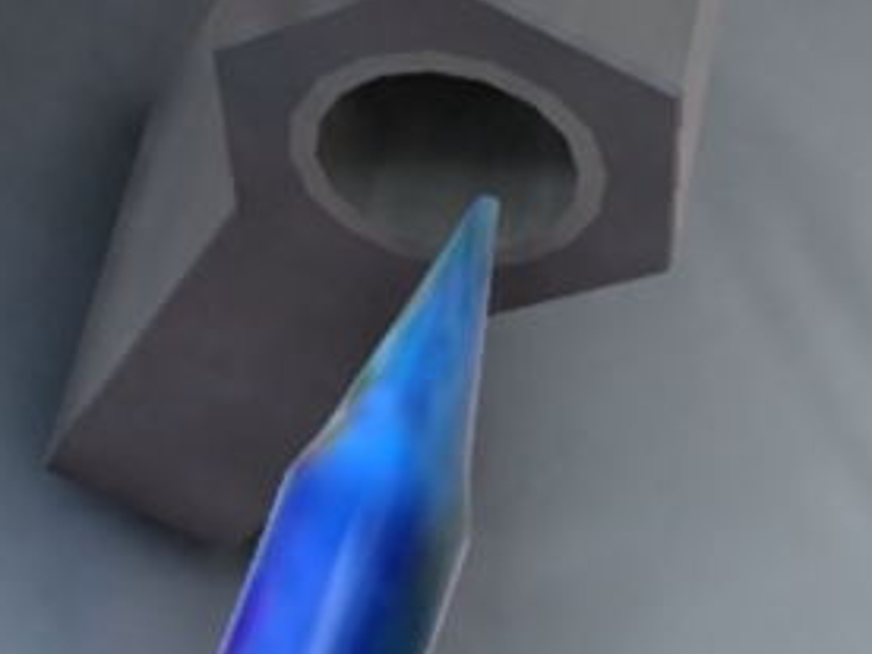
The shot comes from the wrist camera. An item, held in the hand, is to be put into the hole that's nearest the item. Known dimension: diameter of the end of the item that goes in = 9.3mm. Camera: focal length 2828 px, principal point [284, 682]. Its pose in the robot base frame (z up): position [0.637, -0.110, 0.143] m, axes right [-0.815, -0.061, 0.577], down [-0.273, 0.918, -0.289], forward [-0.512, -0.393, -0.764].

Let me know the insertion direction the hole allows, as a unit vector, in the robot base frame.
[-0.18, -0.98, 0.00]
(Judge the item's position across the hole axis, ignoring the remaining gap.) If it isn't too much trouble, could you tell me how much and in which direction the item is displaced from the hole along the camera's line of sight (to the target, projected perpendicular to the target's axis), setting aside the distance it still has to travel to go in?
1 mm toward the camera
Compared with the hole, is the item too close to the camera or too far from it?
Too close
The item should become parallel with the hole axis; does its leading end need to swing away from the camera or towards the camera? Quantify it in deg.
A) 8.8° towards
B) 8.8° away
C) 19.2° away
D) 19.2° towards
B
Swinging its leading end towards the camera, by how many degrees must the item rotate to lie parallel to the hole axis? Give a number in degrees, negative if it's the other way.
-8.8
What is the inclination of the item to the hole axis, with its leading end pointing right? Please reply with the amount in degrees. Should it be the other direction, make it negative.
5.8
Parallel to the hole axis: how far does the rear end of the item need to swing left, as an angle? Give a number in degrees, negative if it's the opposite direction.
-5.8
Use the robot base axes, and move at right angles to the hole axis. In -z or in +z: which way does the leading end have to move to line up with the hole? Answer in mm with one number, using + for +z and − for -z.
-2
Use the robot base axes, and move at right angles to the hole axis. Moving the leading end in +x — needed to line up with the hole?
Yes
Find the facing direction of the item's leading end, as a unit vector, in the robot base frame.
[-0.19, -0.97, 0.18]
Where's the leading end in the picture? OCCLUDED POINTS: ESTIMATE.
[487, 201]
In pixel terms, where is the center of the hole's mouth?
[446, 164]
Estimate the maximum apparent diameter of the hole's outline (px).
265 px
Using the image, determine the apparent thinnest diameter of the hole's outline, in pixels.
171 px
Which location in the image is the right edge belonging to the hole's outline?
[577, 194]
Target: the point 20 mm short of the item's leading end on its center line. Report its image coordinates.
[367, 544]
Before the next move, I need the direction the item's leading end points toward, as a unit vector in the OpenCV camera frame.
[0.32, -0.89, 0.34]
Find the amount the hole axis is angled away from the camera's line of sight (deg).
50.5°
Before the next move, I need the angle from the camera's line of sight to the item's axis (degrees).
60.0°
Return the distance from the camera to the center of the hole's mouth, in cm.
14.9 cm
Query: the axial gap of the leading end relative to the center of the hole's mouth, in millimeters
3 mm
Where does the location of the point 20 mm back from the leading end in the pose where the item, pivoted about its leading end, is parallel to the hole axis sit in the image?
[414, 527]
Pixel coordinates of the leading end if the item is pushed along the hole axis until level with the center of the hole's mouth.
[497, 161]
